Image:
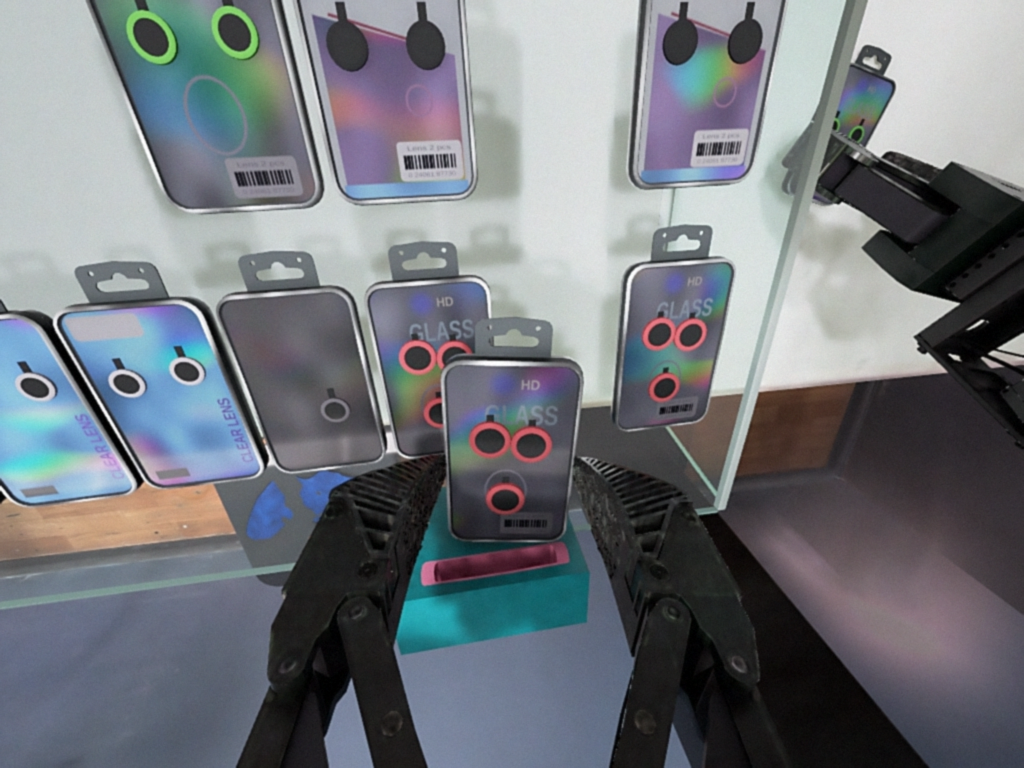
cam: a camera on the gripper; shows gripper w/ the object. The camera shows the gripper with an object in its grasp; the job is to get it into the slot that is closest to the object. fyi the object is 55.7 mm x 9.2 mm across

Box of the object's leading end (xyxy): [457, 528, 555, 543]
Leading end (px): (507, 536)
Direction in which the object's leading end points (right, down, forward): [-0.03, 0.90, 0.43]
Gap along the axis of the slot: 5 mm
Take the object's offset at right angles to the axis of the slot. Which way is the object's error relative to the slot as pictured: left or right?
Right
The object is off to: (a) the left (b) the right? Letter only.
b
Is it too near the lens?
No
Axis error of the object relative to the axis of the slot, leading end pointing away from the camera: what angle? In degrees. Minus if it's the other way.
-1
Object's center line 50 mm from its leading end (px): (510, 450)
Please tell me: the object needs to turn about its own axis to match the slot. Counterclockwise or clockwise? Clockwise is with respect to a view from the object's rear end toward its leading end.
Counterclockwise
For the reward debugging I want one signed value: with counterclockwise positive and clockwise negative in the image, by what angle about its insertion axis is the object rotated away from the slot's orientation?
-7°
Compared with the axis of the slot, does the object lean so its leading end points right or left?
Left
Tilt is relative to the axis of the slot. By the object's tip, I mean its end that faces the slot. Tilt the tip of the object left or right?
Right
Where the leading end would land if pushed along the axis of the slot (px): (507, 544)
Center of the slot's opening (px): (496, 563)
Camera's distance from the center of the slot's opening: 20.4 cm
